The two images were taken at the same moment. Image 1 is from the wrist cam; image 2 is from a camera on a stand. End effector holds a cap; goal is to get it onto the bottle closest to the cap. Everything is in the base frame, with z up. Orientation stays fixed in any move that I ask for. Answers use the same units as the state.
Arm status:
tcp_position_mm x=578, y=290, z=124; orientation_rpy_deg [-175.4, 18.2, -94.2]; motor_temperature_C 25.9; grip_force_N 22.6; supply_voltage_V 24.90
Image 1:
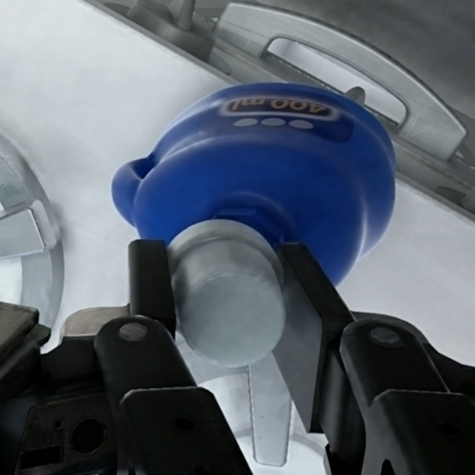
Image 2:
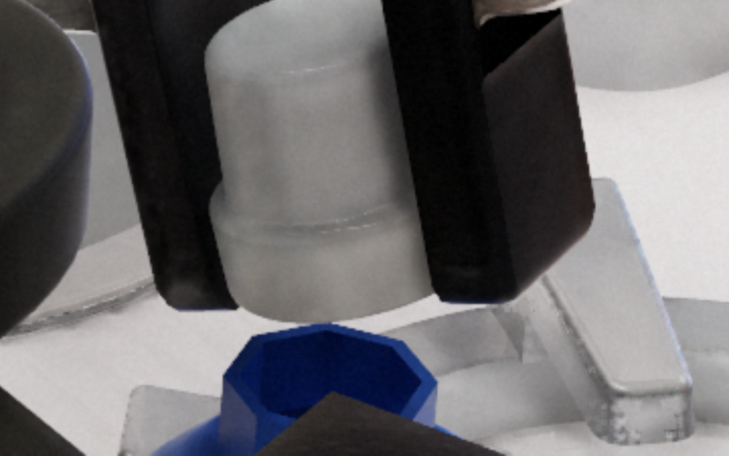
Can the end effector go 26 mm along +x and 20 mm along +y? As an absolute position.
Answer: x=604, y=310, z=124
